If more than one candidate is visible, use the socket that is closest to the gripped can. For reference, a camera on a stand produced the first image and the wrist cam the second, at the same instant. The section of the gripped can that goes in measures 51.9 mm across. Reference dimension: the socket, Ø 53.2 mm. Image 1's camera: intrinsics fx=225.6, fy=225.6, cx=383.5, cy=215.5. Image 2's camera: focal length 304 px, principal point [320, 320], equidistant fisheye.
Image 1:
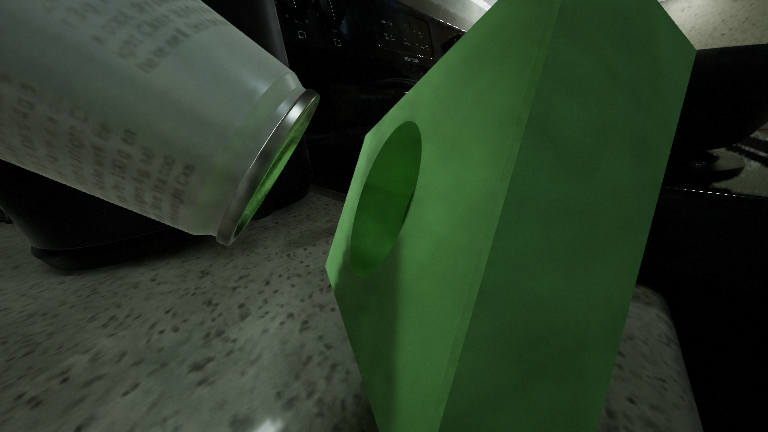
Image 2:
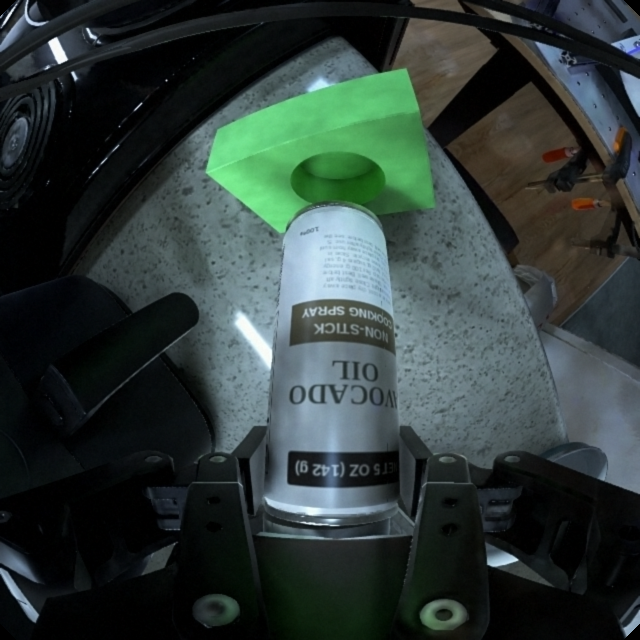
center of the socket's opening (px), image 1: [377, 198]
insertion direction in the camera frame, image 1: [0.90, 0.28, 0.34]
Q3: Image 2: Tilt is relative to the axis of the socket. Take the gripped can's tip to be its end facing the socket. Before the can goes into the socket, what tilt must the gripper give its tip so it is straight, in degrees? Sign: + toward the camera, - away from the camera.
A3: +13.1°
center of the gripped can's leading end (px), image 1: [277, 170]
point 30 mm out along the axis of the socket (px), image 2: [338, 228]
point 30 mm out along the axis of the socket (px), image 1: [286, 166]
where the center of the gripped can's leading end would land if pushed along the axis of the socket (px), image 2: [334, 185]
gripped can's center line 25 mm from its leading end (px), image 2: [334, 275]
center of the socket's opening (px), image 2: [338, 183]
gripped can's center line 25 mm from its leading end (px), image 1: [184, 117]
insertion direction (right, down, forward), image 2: [0.01, -0.98, 0.20]
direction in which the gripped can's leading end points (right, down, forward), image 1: [0.78, 0.47, 0.40]
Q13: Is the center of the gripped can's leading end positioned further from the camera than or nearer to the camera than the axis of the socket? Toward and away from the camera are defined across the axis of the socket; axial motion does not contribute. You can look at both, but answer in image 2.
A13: further
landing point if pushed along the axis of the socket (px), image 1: [373, 202]
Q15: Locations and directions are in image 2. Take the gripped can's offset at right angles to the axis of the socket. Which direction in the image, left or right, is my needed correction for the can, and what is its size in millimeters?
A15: Right, 2 mm
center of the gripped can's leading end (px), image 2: [334, 235]
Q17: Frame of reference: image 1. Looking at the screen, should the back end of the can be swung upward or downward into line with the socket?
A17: downward
